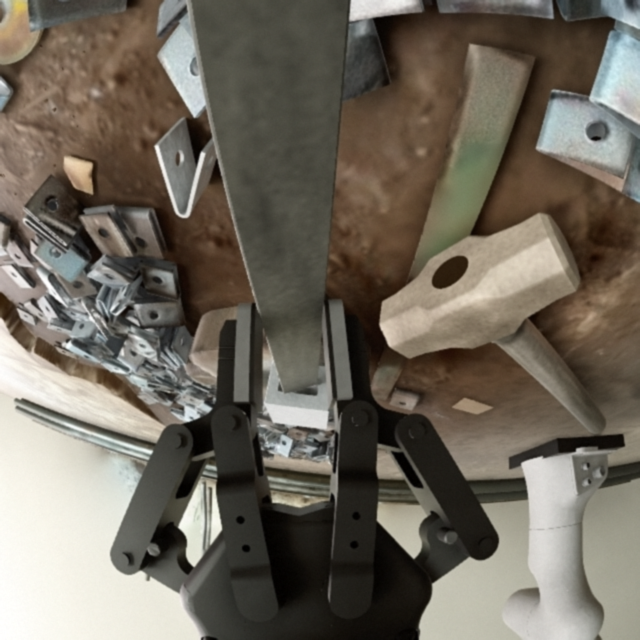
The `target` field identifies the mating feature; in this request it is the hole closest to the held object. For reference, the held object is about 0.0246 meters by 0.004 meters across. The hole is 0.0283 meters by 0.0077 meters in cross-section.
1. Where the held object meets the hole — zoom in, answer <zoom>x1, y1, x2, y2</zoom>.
<zoom>250, 310, 350, 410</zoom>
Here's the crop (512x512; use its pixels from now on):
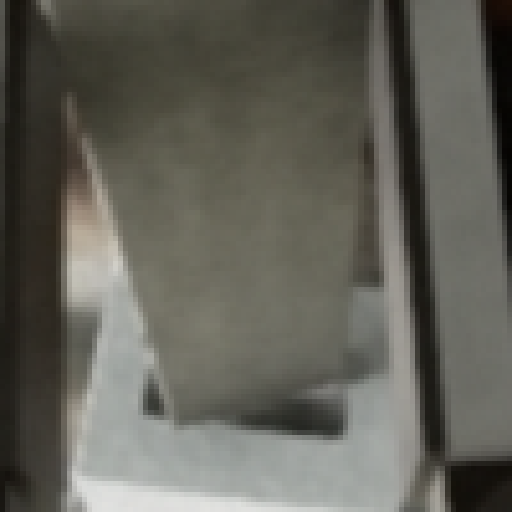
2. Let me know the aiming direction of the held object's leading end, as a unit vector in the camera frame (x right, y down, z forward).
[-0.03, 0.43, 0.90]
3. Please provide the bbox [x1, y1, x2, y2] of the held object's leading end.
[166, 355, 345, 432]
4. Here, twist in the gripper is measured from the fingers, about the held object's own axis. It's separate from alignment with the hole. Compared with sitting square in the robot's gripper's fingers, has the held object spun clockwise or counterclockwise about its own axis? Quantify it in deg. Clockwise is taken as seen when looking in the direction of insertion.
14° counterclockwise
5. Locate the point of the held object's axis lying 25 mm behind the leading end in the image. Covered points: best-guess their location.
(250, 345)
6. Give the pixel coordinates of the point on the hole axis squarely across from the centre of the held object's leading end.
(245, 400)
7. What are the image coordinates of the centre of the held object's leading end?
(256, 393)
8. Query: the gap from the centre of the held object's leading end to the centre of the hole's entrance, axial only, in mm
0.7
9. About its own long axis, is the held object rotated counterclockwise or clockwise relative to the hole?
Counterclockwise
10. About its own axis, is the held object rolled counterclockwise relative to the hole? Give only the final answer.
Yes
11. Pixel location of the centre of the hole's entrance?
(246, 402)
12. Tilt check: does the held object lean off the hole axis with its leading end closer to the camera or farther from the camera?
Farther
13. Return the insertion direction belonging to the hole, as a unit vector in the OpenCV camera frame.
[-0.01, 0.53, 0.85]
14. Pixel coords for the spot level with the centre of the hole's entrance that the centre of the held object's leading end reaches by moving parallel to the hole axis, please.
(256, 395)
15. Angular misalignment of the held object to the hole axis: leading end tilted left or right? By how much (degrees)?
0°
